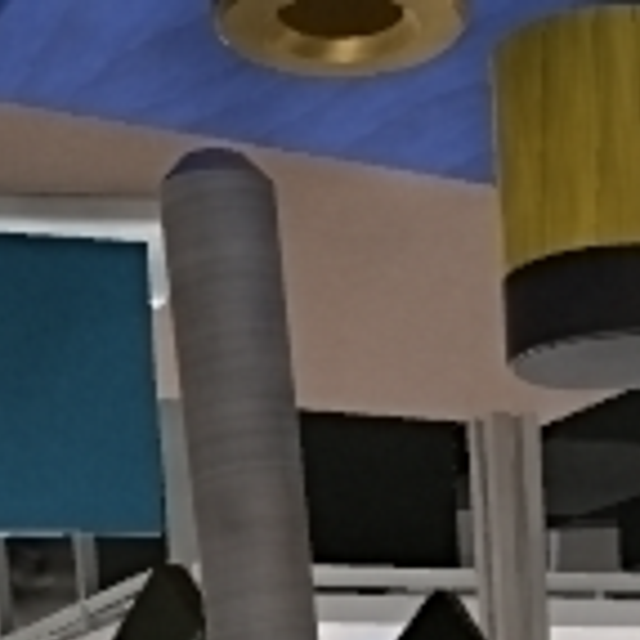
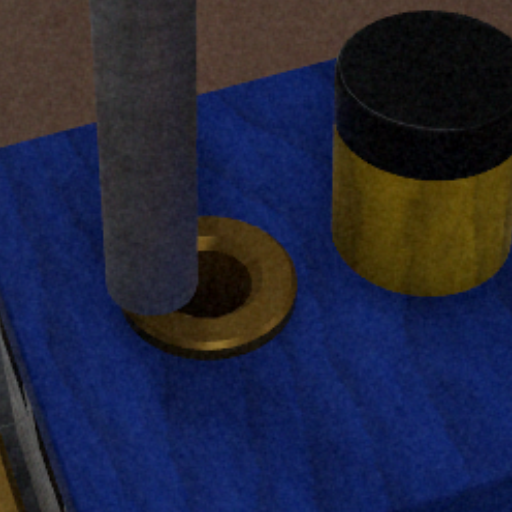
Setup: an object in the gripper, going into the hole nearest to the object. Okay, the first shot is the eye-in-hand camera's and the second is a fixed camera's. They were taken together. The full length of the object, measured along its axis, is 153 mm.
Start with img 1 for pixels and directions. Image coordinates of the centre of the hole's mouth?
(341, 28)

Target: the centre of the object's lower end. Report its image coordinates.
(213, 158)

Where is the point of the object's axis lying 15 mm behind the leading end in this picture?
(238, 395)

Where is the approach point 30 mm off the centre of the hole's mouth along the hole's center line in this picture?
(373, 505)

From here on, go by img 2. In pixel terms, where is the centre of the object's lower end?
(152, 294)

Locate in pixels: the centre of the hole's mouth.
(206, 276)

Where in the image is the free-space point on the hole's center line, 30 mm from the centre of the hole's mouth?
(192, 29)

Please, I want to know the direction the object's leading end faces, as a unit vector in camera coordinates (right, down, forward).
[0.09, 0.76, 0.65]

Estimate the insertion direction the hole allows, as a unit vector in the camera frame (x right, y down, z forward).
[0.12, 0.76, 0.64]

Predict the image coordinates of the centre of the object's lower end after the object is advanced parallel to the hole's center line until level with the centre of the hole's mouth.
(156, 345)

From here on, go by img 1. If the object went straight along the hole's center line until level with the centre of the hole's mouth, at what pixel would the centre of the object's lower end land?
(204, 44)

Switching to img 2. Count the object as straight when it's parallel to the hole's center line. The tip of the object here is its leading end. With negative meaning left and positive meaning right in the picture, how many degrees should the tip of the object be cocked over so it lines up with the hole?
2°

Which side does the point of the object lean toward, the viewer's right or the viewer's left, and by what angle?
The viewer's left, 2°

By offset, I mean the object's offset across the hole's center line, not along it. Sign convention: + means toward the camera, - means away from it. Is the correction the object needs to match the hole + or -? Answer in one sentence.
The correction is -.

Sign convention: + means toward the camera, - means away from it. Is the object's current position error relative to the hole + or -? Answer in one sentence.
The error is +.

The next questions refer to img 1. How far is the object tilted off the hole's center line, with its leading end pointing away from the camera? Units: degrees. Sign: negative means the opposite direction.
-2
